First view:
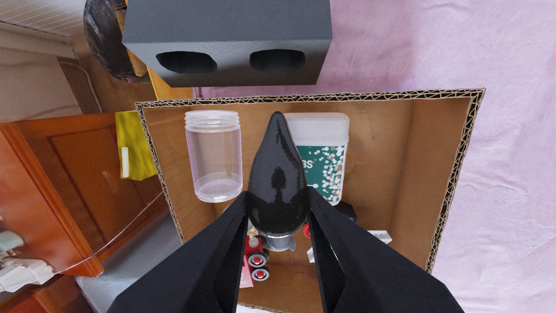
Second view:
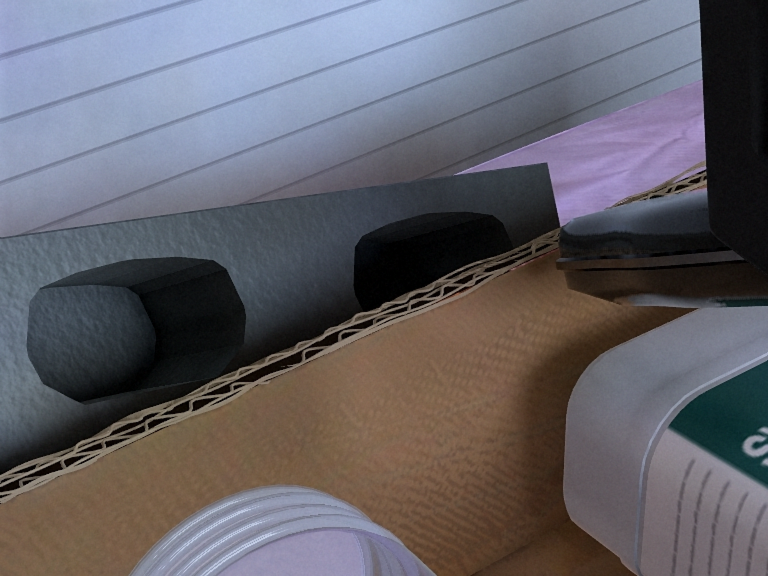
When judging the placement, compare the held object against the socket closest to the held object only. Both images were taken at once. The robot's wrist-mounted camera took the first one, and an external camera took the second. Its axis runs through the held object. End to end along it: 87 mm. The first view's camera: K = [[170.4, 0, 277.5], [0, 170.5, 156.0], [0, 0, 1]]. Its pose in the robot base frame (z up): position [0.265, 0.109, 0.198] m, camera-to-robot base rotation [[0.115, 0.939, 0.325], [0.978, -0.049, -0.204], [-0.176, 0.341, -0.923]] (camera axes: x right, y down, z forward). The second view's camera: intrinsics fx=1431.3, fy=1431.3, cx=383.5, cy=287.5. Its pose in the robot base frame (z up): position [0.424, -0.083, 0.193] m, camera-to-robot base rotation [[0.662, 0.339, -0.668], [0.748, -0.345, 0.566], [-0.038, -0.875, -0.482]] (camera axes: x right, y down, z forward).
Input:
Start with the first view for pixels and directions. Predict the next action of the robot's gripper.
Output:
Swing the held object's rear end 4° toward the viewer, pivoting on its leading end. Shift the held object 3.6 mm toward the viewer. Then guide it straight in.
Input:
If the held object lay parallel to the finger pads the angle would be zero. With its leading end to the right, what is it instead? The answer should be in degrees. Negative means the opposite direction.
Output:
1
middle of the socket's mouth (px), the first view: (277,61)
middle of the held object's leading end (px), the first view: (277,111)
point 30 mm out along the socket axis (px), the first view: (278,99)
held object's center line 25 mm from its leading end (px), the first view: (277,146)
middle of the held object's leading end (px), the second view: (565,260)
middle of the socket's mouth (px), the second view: (438,269)
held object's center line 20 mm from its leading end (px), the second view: (646,252)
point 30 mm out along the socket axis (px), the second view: (536,246)
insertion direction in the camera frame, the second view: [-0.56, 0.13, 0.82]
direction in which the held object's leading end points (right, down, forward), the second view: [-0.56, 0.06, 0.83]
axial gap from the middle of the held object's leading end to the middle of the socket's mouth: 37.2 mm
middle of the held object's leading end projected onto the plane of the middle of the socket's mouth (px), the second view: (441,288)
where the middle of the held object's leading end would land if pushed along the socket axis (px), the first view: (277,64)
